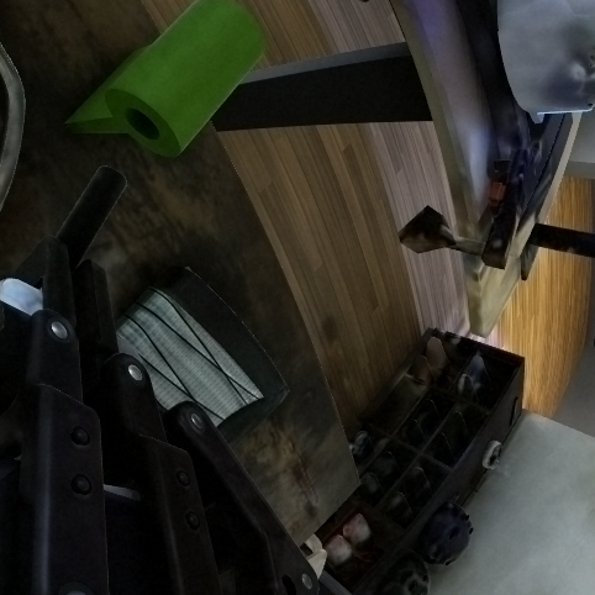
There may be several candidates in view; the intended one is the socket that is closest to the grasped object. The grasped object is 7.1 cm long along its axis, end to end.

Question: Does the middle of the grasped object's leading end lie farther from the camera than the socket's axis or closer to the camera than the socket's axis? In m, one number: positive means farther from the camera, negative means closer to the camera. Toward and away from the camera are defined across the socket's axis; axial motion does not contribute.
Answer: -0.0046
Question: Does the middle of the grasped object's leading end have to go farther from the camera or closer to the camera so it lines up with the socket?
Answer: farther
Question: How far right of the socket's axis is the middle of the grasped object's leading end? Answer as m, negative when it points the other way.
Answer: 0.0039
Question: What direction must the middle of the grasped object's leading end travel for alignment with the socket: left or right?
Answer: left
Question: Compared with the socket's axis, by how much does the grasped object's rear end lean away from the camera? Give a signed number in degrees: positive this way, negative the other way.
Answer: 1
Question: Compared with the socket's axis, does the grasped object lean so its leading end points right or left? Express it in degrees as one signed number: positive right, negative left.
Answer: -9
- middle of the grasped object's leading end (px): (115, 172)
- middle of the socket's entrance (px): (141, 124)
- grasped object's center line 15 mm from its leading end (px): (89, 213)
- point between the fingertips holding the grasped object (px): (58, 273)
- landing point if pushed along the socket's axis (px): (154, 128)
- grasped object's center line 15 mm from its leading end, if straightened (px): (83, 208)
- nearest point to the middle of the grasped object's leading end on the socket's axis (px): (103, 167)
